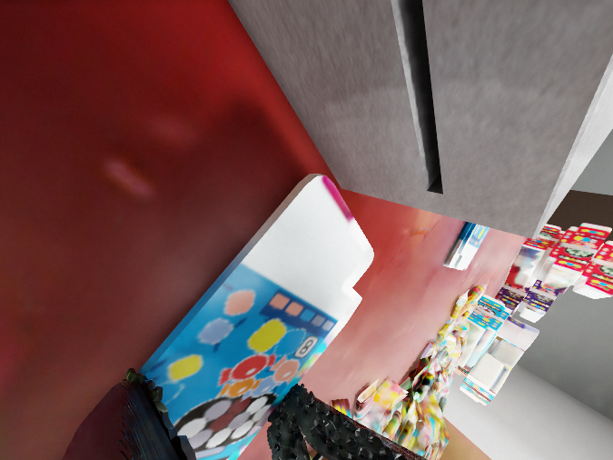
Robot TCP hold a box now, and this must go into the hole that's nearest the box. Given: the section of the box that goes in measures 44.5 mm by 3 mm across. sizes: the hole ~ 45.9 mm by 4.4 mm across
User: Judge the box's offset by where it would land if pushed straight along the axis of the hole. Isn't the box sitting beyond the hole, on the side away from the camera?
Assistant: Yes

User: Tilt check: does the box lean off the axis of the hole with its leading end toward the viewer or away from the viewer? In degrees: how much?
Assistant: toward, 1.2°

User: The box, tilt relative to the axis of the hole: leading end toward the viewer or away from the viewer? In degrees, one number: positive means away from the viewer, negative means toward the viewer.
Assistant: -1.2

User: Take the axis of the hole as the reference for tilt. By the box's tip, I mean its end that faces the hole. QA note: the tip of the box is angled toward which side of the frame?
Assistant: Right

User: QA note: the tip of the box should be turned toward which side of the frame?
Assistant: Left
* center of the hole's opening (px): [422, 109]
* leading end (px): [353, 220]
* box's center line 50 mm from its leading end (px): [247, 348]
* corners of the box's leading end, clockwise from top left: [318, 169], [326, 171], [376, 253], [369, 250]
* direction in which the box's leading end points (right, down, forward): [0.64, -0.77, 0.03]
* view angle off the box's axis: 73.0°
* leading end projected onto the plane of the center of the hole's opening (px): [383, 179]
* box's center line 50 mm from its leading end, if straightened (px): [252, 353]
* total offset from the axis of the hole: 26.7 mm
